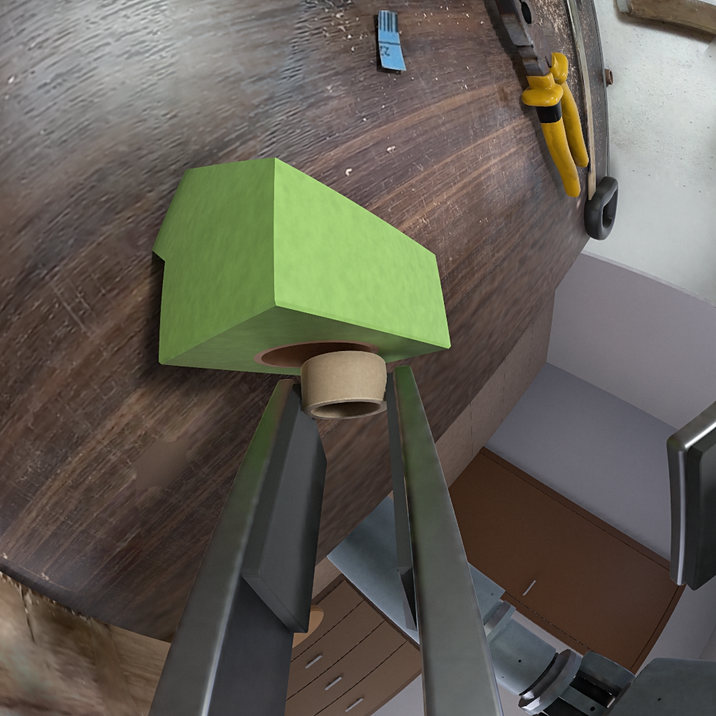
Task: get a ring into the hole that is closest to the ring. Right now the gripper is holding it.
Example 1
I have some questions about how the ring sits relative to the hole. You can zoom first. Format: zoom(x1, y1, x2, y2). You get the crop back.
zoom(170, 250, 420, 500)
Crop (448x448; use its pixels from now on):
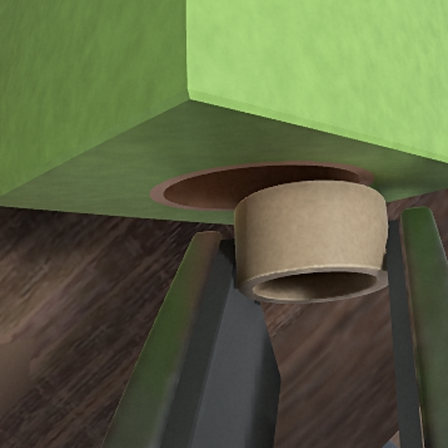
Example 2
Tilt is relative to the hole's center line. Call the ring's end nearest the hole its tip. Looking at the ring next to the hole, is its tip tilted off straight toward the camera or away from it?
Its tip is tilted off away from the camera.
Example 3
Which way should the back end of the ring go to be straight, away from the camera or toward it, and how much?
Away from the camera, 9.7 degrees.
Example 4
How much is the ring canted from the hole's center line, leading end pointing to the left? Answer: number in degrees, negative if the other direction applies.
-1.0
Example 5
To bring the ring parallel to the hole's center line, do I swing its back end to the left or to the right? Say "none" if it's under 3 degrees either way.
none
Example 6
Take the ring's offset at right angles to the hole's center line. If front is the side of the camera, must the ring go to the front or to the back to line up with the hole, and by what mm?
To the front, 3.9 mm.
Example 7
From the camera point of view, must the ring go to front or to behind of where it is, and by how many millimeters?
To front, 3.9 mm
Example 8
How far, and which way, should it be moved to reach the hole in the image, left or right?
6.1 mm left
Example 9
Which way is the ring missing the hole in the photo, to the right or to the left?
It's missing it to the right.
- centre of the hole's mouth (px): [262, 190]
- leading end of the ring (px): [309, 208]
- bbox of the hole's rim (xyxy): [163, 165, 360, 209]
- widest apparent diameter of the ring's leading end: 151 px
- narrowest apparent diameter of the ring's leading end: 51 px
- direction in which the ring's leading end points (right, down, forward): [-0.09, -0.93, 0.35]
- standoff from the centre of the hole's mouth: 2.2 mm
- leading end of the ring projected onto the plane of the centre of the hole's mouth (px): [308, 192]
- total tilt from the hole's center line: 9.7 degrees
